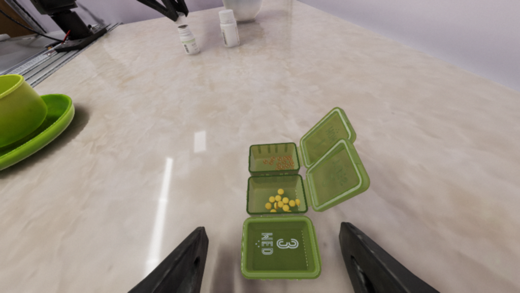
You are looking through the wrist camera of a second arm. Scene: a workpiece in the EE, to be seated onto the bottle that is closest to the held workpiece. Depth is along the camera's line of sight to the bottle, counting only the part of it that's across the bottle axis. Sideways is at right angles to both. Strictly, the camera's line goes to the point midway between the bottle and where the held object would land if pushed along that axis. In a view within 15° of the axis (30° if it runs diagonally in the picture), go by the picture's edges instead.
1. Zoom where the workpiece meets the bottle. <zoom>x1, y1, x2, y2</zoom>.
<zoom>120, 0, 220, 100</zoom>
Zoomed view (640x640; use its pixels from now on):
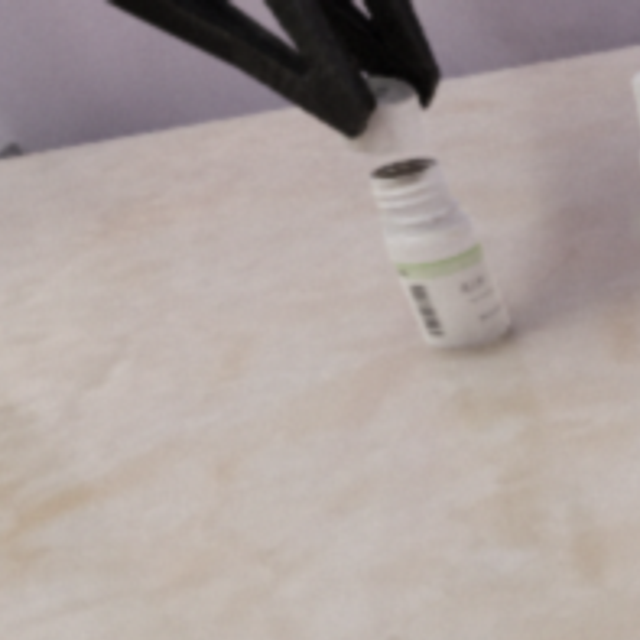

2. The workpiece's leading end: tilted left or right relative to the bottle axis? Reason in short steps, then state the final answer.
Leading end at [384, 138]
10 mm back along its center line: [372, 97]
If it were straight, that would be at [368, 96]
The difference has a component of 3.8 px right
At about 3.43 px/mm, that's 3.8 / 3.43 = 1.1 mm
Its tail end leans asin(1.1 / 10) = 6° that way, so its leading end points left
Answer: left

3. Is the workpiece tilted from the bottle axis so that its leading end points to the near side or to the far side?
far side
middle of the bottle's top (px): [403, 168]
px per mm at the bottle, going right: 3.3
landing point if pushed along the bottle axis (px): [396, 168]
